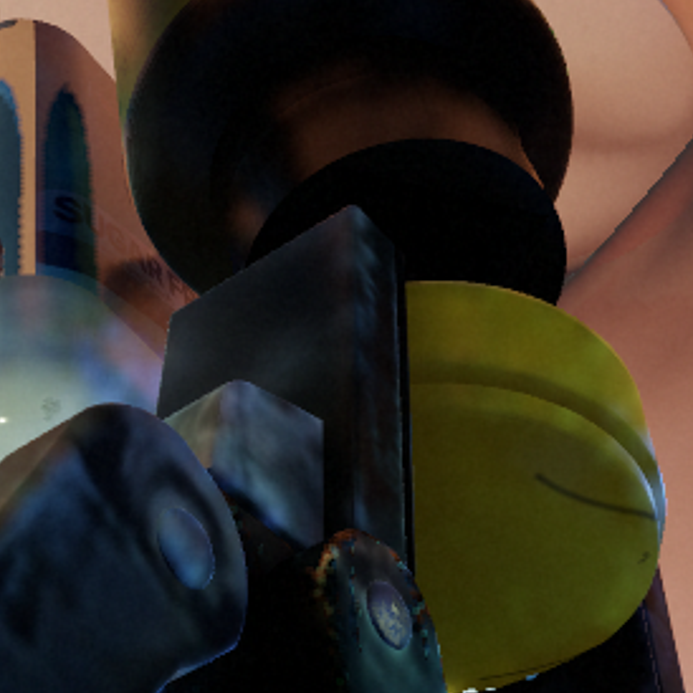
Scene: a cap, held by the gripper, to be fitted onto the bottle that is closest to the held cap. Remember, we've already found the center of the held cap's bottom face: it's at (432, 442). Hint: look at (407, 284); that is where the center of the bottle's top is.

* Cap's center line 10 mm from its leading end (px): (435, 524)
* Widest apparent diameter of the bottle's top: 334 px
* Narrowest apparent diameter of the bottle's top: 267 px
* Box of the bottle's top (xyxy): [241, 137, 566, 415]
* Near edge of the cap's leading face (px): (372, 287)
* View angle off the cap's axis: 47°
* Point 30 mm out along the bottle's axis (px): (488, 500)
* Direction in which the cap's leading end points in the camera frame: [-0.03, -0.62, 0.79]

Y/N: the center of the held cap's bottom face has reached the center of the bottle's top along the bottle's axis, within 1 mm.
No
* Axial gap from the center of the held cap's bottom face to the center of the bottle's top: 9 mm
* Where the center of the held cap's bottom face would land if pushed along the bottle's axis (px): (411, 383)
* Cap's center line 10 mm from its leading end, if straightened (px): (457, 515)

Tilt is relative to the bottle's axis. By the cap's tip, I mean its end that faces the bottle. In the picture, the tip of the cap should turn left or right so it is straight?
left

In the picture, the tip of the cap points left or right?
right

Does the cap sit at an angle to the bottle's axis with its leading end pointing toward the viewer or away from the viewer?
Toward

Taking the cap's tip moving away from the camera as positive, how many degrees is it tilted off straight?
-2°

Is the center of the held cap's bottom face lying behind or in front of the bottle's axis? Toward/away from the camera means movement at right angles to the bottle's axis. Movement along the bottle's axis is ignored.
Behind
